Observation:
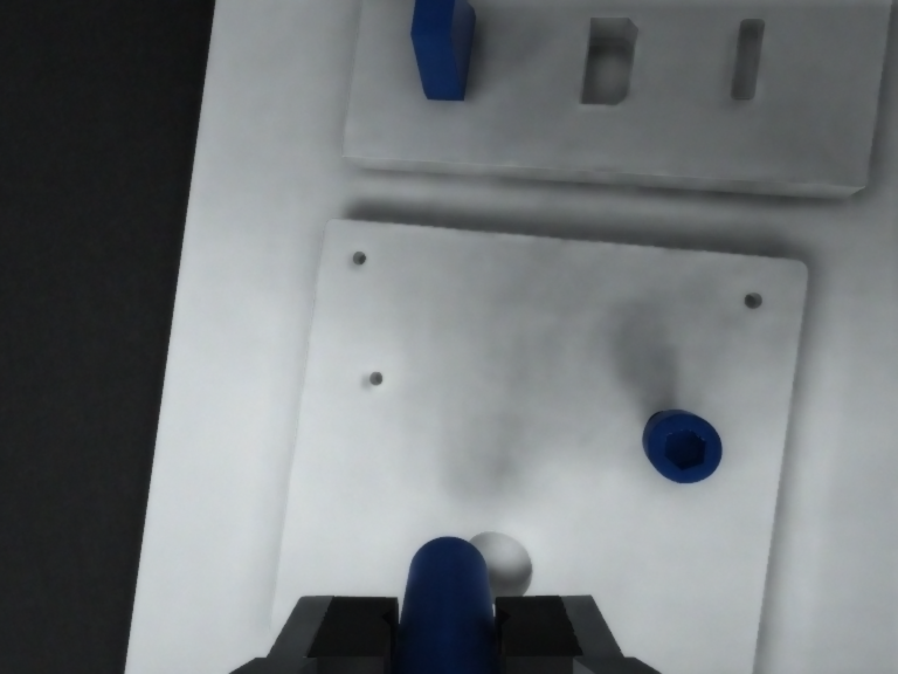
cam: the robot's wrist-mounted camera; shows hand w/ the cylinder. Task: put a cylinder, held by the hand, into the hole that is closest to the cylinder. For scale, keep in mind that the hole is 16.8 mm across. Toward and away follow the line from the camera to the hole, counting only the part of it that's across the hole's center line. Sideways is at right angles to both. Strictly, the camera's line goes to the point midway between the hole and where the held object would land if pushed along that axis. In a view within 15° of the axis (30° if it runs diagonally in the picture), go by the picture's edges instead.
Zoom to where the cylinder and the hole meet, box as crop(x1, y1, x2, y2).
crop(320, 404, 590, 674)
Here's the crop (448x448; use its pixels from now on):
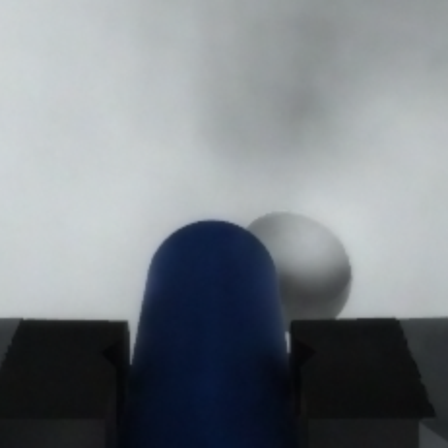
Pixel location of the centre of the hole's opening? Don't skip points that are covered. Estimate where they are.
[290, 271]
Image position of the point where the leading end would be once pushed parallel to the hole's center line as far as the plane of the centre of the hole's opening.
[241, 229]
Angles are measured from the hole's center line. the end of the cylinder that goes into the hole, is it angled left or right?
left
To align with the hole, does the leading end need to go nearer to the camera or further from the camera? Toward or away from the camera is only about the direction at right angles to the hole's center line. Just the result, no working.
Further
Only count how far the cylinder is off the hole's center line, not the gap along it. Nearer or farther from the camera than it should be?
nearer
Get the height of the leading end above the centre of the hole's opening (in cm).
1.85
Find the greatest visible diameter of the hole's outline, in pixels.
126
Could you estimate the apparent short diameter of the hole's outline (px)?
113
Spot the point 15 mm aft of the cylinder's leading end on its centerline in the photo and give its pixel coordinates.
[211, 351]
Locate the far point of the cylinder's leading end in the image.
[186, 343]
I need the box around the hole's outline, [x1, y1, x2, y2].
[232, 211, 351, 332]
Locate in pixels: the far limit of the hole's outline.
[267, 325]
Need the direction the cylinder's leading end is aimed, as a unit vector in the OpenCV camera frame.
[0.01, -0.01, 1.00]
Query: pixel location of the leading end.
[212, 283]
